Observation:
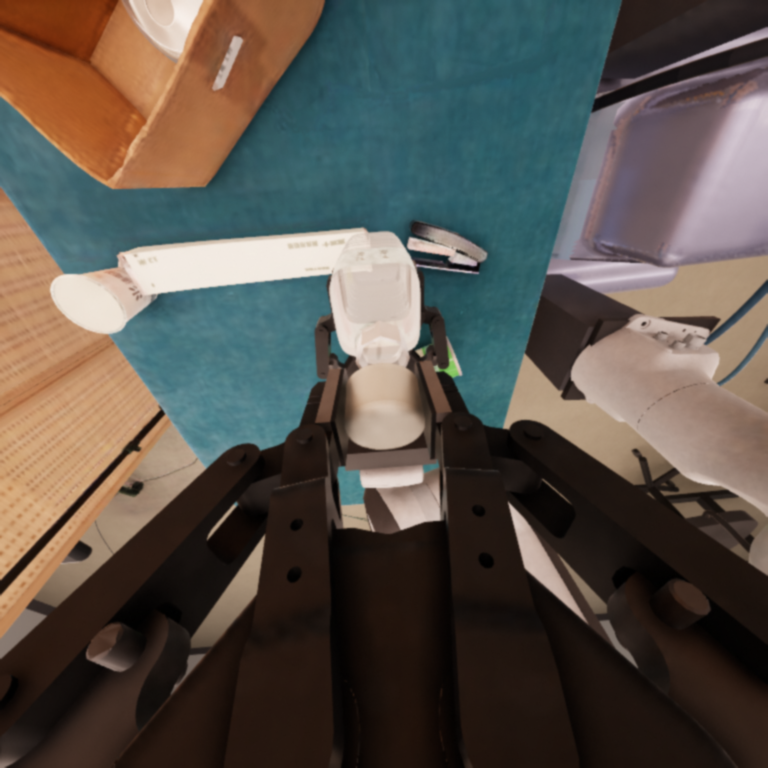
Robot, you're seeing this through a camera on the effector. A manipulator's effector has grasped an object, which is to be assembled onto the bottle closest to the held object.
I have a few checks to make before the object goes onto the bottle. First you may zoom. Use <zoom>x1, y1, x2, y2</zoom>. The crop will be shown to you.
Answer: <zoom>340, 320, 480, 460</zoom>
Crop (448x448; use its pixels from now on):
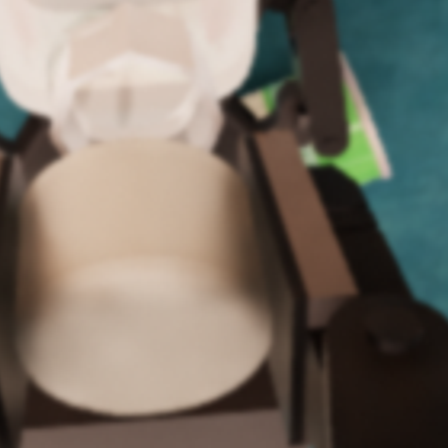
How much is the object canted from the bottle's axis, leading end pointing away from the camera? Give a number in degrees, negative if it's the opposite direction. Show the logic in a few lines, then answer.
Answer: Leading end at [136, 224]
20 mm back along its center line: [144, 346]
If it were straight, that would be at [142, 327]
The difference has a component of 21.1 px farther from the camera
At about 5.95 px/mm, that's 21.1 / 5.95 = 3.5 mm
Its back end leans asin(3.5 / 20) = 10° that way, so its leading end points closer to the camera
=> -10
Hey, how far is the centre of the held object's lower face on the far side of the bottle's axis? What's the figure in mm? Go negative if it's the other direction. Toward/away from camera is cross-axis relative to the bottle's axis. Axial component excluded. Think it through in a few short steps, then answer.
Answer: Leading end at [136, 224], bottle at [136, 131]
Gap along the axis ≈ 19.3 mm
Pushed straight on, it lands at [131, 148]
Its miss has a component of 16.6 px farther from the camera
Scale that way ≈ 5.52 px/mm
Offset = 16.6 / 5.52 = 3.0 mm
=> 3.0
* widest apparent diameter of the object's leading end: 236 px
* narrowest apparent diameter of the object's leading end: 159 px
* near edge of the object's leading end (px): [130, 136]
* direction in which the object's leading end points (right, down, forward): [-0.05, -0.73, 0.69]
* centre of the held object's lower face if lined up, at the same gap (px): [142, 206]
